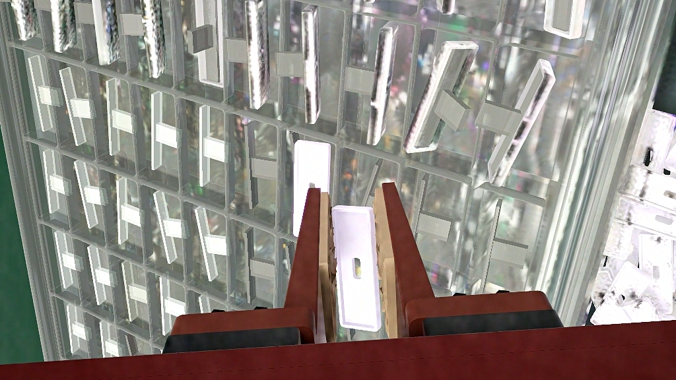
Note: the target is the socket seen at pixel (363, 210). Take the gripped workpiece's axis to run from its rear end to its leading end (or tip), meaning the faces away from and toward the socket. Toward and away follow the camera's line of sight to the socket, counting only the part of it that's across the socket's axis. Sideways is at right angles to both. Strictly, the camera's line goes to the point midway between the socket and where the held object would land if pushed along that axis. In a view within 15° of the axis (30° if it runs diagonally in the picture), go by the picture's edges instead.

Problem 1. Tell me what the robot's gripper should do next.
Tilt the gripped workpiece's rear end 4° toward the bottom of the picture and 10° further from the camera, pivoting on its leading end. Twist it 14° clockwise, as seen from its rear end. Move the gripped workpiece 12 mm toward the top of the picture and 11 mm further from the camera. Then push it straight in.
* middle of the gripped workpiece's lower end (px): (359, 266)
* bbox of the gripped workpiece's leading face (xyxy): [335, 204, 382, 327]
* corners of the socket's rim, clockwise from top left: (340, 146), (398, 164), (386, 271), (332, 251)
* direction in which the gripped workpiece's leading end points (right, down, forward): [0.44, -0.24, 0.86]
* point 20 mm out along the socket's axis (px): (333, 237)
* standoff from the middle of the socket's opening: 33 mm
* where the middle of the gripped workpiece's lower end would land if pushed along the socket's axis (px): (407, 218)
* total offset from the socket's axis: 16 mm
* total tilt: 10°
